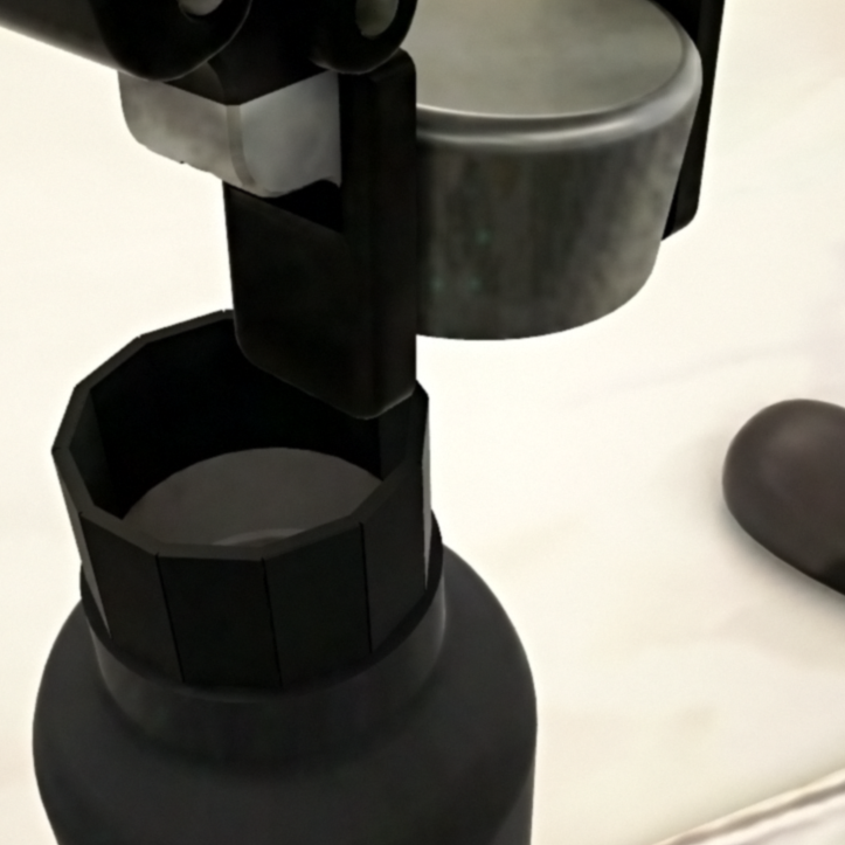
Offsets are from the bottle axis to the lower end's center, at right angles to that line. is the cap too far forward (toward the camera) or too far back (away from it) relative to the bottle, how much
too far back, 16.5 mm

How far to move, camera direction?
16.5 mm toward the camera.

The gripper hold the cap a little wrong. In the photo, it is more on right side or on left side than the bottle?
Right side

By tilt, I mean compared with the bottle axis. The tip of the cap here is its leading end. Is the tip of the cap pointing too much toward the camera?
Yes

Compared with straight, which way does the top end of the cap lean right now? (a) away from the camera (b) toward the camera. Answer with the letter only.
a

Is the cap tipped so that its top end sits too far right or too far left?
right
